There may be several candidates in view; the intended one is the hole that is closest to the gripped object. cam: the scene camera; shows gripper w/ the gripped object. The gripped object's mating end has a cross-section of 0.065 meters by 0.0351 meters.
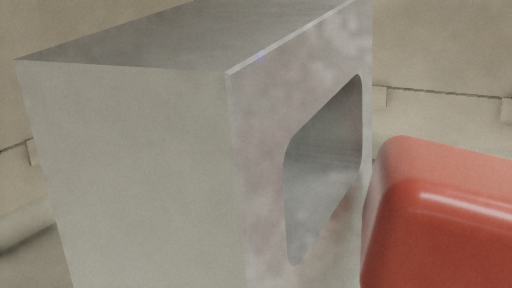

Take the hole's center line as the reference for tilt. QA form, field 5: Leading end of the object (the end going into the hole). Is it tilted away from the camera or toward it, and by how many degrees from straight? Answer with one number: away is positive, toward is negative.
-17°

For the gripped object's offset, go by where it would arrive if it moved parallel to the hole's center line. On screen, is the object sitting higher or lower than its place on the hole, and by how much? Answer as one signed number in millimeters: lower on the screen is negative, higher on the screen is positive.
-11.2 mm

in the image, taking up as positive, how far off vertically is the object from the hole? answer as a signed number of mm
-11.2 mm

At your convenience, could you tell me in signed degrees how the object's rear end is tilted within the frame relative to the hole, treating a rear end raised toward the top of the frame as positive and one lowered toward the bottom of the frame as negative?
-6°

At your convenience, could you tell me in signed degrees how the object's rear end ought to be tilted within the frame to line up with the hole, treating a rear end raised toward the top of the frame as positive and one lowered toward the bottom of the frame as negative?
+6°

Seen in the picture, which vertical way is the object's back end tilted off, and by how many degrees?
Down, 6°

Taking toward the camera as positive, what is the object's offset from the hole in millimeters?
-3.8 mm

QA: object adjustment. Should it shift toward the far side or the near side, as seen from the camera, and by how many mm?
Near side, 3.8 mm

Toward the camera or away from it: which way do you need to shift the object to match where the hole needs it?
Toward
